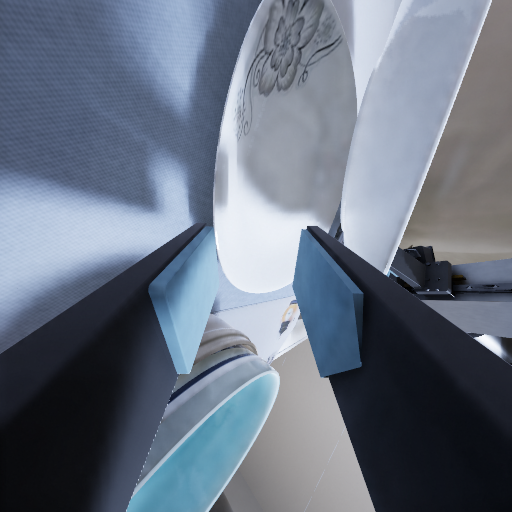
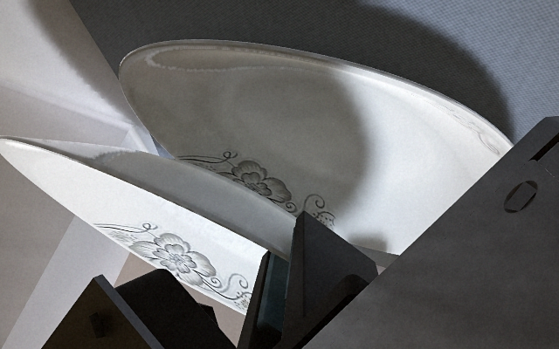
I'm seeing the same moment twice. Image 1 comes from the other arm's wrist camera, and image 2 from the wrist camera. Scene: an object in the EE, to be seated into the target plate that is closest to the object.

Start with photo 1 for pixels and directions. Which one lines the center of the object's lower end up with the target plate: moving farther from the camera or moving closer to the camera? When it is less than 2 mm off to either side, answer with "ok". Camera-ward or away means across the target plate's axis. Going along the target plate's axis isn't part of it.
Closer

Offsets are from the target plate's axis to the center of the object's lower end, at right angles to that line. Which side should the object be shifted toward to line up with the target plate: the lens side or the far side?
the lens side

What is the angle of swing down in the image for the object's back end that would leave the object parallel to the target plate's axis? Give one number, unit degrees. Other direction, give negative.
4

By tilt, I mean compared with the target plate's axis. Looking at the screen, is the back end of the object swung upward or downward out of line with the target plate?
upward

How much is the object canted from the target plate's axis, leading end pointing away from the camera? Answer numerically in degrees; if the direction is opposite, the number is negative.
-4
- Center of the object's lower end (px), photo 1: (363, 162)
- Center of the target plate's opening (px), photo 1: (308, 193)
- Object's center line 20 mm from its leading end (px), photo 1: (395, 160)
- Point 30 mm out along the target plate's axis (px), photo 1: (340, 197)
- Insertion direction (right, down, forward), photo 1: [-0.73, -0.35, 0.59]
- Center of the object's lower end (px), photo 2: (238, 221)
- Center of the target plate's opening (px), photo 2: (315, 177)
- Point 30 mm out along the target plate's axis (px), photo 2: (296, 228)
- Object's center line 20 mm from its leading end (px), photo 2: (220, 254)
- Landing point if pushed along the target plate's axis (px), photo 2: (264, 161)
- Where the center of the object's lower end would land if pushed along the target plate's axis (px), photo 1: (320, 162)

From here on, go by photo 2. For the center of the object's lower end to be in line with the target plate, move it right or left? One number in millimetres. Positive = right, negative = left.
29.1

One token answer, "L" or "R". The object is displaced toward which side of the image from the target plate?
L
